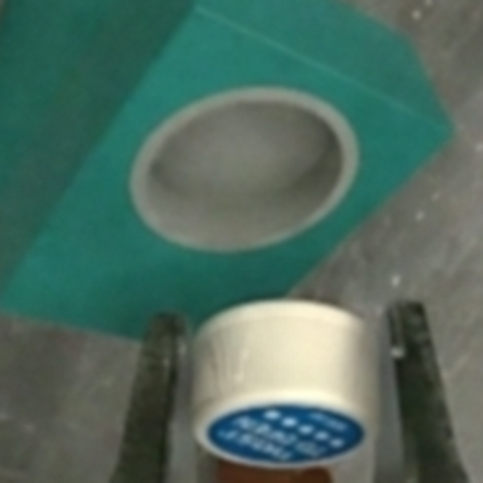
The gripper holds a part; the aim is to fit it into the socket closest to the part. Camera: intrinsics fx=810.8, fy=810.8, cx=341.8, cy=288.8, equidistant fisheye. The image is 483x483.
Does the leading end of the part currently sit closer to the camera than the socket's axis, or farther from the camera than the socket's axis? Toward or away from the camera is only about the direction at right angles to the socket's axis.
farther
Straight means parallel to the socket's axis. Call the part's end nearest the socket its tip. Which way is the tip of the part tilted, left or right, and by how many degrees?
Right, 13 degrees
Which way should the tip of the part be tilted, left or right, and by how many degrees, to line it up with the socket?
Left, 13 degrees
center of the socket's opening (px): (246, 177)
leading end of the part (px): (285, 349)
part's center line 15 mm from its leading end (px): (285, 433)
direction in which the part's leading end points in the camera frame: [-0.03, -0.84, 0.54]
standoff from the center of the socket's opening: 25 mm
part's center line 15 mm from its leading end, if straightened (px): (306, 429)
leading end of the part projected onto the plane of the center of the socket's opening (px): (257, 236)
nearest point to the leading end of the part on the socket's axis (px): (275, 294)
